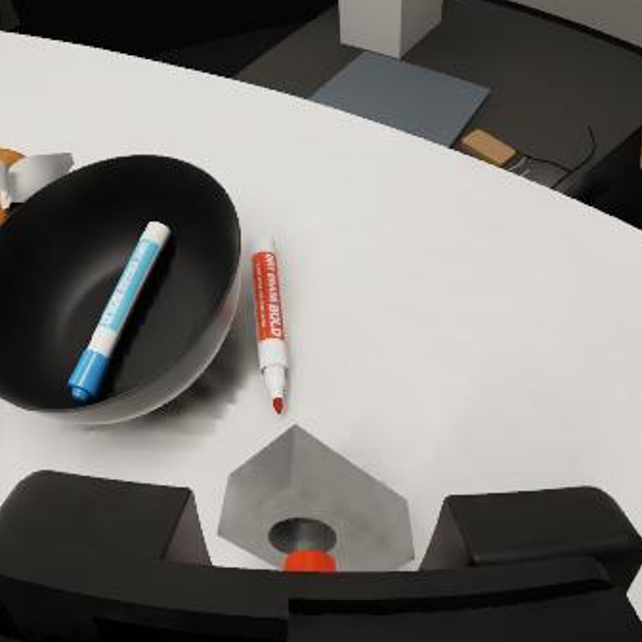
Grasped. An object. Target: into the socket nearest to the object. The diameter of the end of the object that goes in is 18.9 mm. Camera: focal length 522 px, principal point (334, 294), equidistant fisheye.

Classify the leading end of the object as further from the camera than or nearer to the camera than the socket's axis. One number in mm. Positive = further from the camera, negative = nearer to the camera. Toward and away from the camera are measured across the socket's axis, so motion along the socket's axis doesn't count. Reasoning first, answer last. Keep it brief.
Leading end at (310, 564), socket at (302, 538)
Gap along the axis ≈ 21.9 mm
Pushed straight in, it lands at (312, 511)
Its miss has a component of 27.2 px nearer to the camera
Scale that way ≈ 1.68 px/mm
Offset = 27.2 / 1.68 = 16.2 mm
Answer: -16.2

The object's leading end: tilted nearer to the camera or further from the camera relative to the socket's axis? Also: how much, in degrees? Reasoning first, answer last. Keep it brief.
If it were straight, the object would be seen about 57° from end-on
It's seen about 57° from end-on
Its back end leans 57 - 57 = 0°
Answer: 0°
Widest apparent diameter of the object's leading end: 55 px
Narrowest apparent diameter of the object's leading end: 28 px
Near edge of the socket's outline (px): (303, 517)
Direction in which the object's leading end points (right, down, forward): [0.00, -0.46, 0.89]
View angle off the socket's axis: 54°
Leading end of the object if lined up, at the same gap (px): (299, 589)
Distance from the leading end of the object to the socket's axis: 16.5 mm
